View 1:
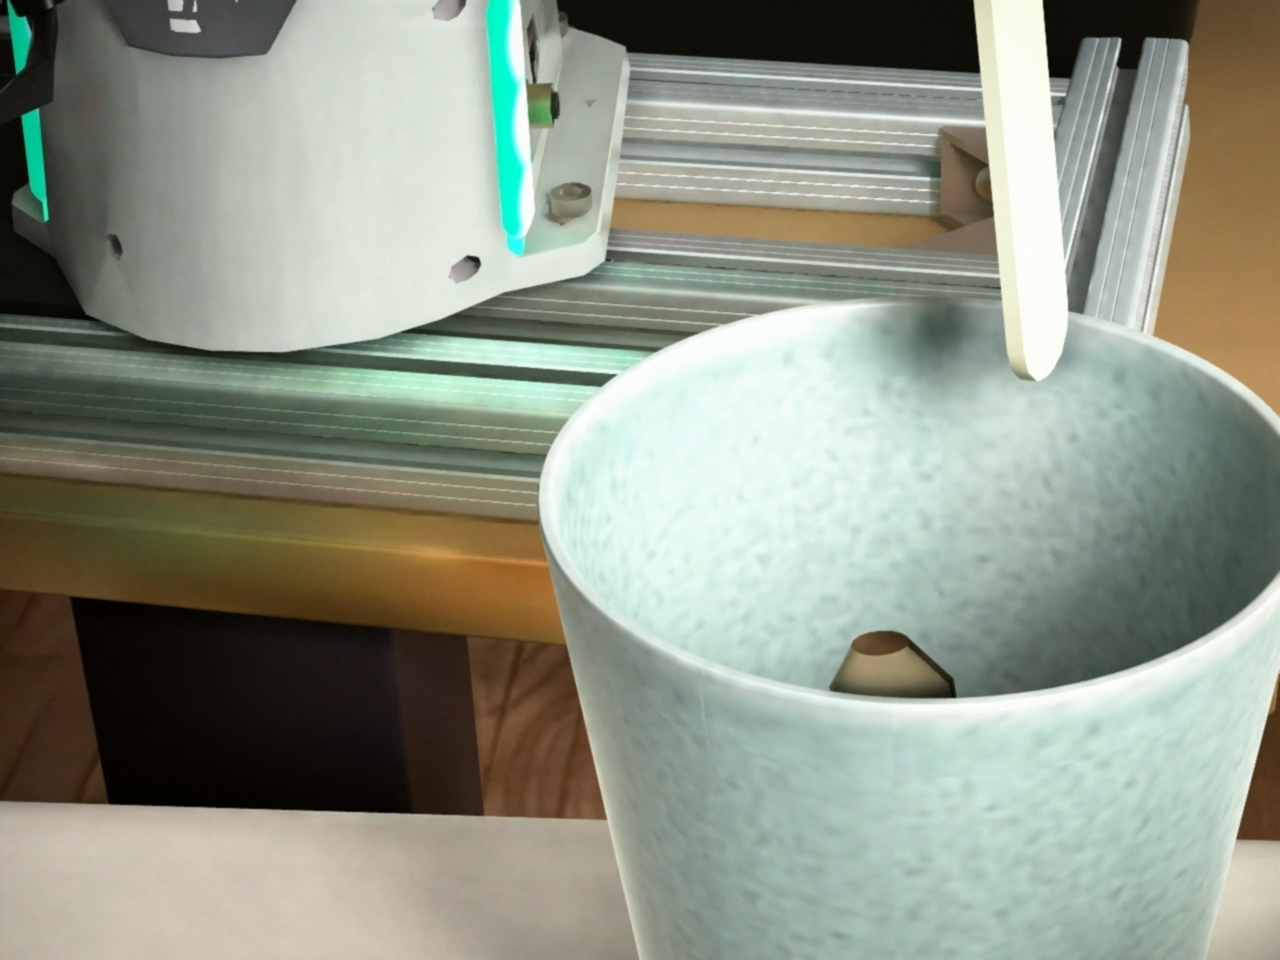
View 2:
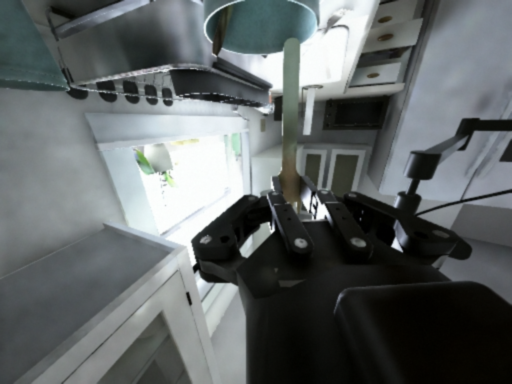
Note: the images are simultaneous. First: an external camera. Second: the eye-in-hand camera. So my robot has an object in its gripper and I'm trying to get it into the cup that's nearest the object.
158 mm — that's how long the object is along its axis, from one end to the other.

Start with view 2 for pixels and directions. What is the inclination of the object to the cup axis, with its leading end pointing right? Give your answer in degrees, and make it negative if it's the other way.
-1

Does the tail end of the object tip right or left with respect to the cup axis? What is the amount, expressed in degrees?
1° right

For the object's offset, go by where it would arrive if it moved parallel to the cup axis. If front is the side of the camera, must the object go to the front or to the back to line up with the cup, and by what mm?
To the front, 6.3 mm.

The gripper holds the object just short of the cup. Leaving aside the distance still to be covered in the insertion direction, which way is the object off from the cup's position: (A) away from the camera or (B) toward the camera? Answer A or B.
A

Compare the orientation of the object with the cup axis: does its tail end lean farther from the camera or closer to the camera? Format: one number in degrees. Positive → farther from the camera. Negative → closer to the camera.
-7

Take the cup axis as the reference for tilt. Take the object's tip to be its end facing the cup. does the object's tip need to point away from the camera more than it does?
no

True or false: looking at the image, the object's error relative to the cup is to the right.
True

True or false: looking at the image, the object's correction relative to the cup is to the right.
False

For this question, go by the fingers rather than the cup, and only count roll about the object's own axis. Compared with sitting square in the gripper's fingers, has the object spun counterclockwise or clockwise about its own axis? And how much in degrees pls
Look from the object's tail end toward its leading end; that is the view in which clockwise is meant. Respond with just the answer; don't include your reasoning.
1° counterclockwise
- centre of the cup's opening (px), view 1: (922, 478)
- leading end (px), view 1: (1041, 372)
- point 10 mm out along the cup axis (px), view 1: (922, 403)
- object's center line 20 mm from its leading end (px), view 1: (1028, 220)
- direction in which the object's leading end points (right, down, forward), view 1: [0.14, 0.88, 0.46]
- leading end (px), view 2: (292, 38)
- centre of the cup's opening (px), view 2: (260, 34)
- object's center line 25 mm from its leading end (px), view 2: (291, 73)
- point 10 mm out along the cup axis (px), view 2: (261, 50)
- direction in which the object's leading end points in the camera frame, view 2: [-0.03, -0.96, -0.28]
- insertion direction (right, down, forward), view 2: [-0.02, -0.92, -0.39]
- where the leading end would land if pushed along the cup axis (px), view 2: (292, 35)
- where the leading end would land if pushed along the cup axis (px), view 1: (1041, 384)
